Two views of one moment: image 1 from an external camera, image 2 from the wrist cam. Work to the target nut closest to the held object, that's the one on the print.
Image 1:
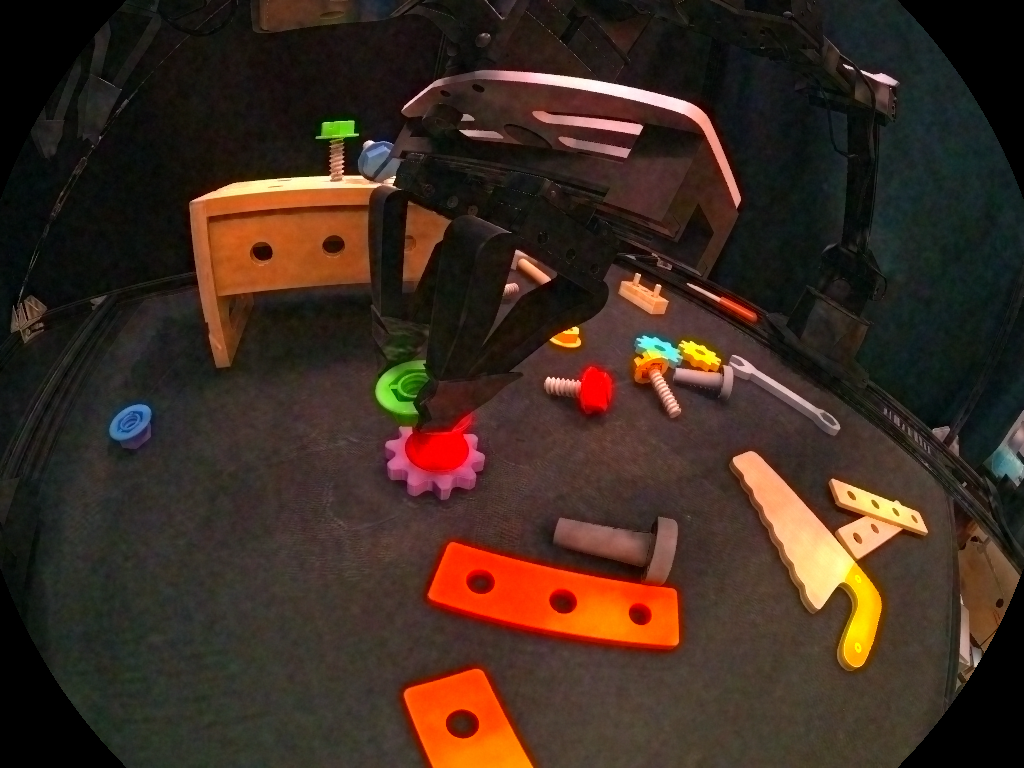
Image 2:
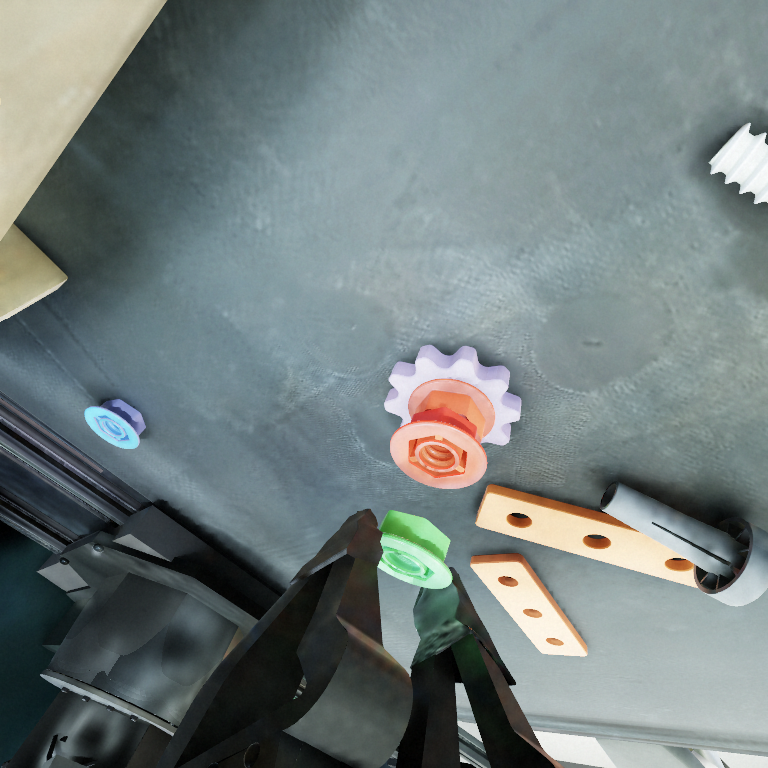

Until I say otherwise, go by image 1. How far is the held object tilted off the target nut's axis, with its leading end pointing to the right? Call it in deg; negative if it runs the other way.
7.9
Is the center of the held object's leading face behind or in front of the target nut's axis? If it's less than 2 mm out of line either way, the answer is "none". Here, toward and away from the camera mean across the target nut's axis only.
In front
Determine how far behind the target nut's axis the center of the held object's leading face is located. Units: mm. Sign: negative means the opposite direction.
-19.9
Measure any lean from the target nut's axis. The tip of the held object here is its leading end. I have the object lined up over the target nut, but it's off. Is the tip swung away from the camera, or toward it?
Away from the camera.
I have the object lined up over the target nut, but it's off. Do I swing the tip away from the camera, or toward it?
Toward the camera.
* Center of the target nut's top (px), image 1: (439, 410)
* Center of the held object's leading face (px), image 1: (419, 407)
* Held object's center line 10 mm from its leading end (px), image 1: (417, 389)
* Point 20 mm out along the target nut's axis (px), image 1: (441, 376)
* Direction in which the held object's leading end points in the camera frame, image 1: [-0.05, 0.78, 0.63]
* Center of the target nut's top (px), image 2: (436, 458)
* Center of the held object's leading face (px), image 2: (415, 530)
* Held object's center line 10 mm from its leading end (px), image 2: (405, 556)
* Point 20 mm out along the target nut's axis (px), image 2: (423, 505)
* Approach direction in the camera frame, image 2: [0.29, -0.63, 0.72]
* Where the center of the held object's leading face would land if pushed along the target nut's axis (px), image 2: (425, 492)
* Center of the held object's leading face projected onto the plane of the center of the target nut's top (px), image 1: (419, 436)
